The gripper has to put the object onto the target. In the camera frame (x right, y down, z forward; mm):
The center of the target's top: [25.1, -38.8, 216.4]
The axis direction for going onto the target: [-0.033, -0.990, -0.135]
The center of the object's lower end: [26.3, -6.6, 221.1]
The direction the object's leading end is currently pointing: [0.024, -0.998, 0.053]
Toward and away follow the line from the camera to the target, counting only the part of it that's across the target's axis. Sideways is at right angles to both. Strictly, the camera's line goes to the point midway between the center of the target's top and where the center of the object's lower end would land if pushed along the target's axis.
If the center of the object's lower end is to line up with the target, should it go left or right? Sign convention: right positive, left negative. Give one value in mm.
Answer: -0.1
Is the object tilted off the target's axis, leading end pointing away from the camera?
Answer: Yes
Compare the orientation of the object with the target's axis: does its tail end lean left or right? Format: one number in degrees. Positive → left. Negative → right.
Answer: 2
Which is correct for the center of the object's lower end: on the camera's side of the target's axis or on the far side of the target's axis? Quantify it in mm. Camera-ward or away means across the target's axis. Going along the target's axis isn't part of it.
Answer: 0.4 mm to the far side
